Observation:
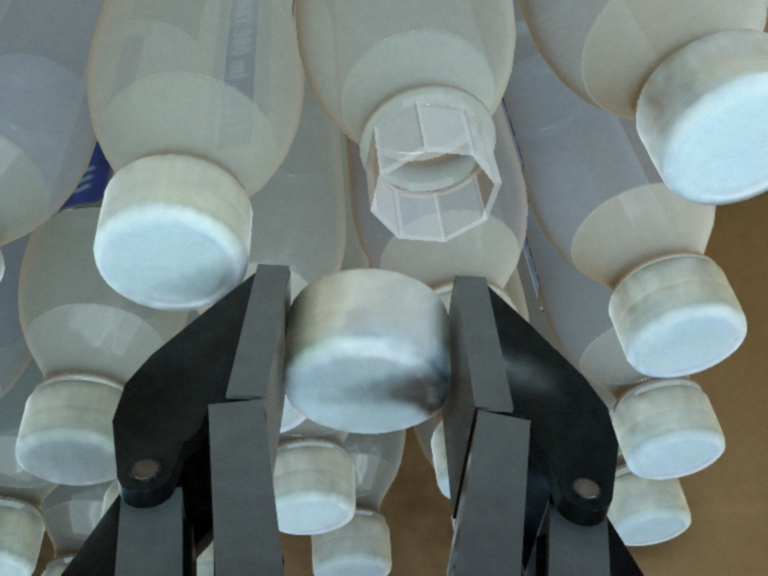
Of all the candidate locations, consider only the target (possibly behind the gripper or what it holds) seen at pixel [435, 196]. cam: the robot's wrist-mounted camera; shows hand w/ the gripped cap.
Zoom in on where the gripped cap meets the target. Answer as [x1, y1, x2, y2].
[170, 0, 560, 390]
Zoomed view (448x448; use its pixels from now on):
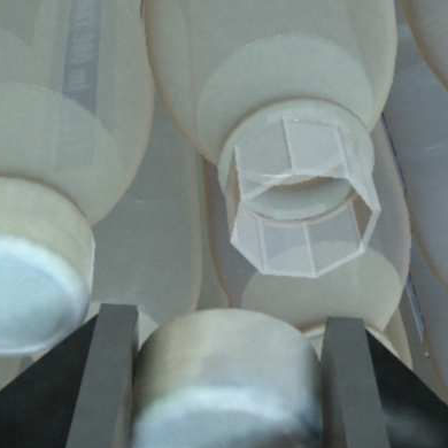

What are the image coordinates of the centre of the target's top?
(305, 226)

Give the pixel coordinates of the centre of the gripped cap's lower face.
(228, 367)

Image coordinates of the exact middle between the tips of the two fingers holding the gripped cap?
(227, 374)

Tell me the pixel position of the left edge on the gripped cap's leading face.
(138, 373)

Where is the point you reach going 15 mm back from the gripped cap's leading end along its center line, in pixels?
(225, 439)

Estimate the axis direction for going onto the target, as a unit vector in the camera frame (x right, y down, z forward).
[-0.08, -0.75, 0.65]

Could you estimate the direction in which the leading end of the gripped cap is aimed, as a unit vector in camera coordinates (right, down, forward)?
[0.01, -0.76, 0.65]

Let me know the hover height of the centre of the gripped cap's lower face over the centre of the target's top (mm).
17.7 mm

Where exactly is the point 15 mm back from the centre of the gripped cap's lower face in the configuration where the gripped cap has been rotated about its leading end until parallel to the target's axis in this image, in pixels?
(234, 438)

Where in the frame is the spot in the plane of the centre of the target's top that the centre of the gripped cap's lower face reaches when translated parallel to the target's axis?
(221, 295)

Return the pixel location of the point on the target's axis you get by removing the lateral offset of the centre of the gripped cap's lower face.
(319, 299)

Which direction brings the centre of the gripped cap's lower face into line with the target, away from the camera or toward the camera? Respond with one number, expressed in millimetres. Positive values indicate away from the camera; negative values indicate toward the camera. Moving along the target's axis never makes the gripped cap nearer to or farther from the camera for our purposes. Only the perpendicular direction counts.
-14.6

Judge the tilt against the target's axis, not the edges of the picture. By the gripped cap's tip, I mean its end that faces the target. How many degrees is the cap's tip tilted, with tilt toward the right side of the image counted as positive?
5.6°
